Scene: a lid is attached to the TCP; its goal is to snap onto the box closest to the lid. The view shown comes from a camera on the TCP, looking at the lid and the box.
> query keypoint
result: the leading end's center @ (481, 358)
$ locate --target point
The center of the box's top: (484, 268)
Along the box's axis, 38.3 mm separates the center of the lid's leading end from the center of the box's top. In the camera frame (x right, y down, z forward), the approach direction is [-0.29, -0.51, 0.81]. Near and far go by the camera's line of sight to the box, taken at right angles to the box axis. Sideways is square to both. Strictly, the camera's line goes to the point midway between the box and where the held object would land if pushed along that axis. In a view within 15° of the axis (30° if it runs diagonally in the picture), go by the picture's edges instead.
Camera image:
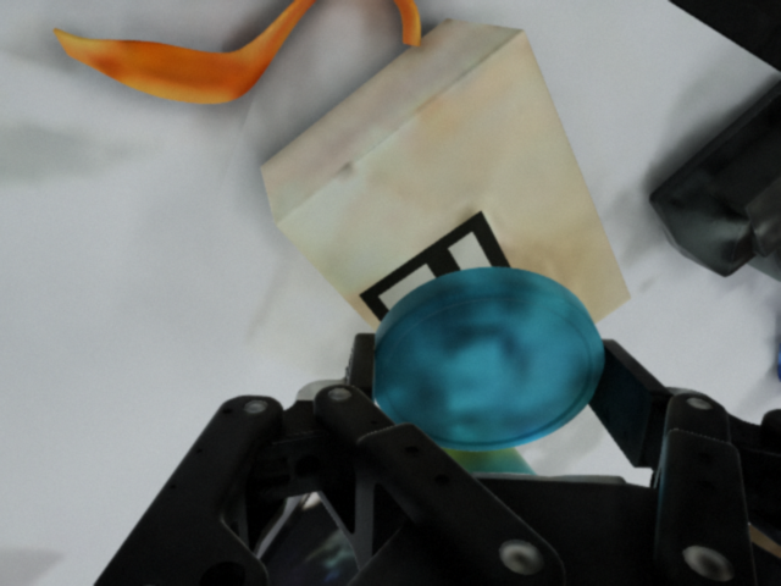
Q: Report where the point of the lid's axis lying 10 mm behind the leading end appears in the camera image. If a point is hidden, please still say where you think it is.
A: (485, 381)

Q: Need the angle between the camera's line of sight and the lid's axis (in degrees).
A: 44.4 deg

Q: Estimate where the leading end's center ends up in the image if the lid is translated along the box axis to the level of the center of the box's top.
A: (438, 298)
